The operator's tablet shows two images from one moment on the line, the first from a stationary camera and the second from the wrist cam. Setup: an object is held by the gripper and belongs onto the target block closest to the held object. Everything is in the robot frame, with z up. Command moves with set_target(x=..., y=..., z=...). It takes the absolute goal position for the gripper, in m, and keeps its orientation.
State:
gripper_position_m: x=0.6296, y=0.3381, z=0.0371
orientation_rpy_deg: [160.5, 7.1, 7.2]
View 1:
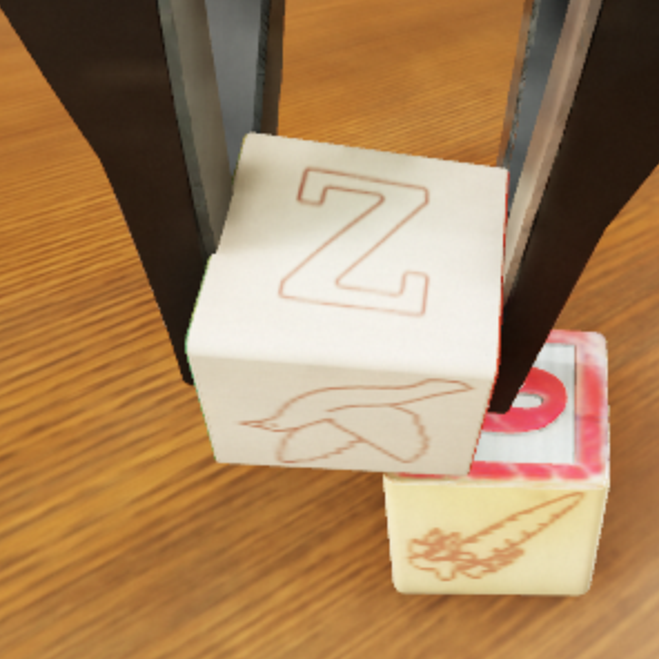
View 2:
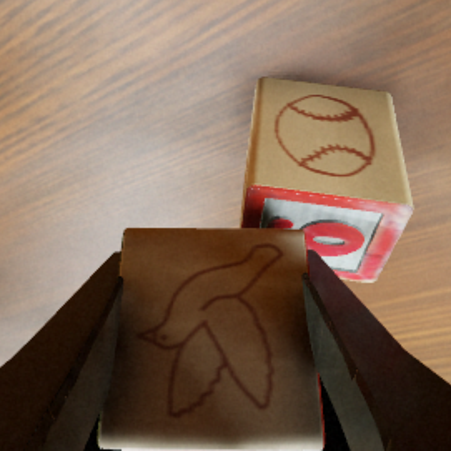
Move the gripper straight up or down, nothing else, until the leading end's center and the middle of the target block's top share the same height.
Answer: set_target(x=0.6296, y=0.3381, z=0.0320)
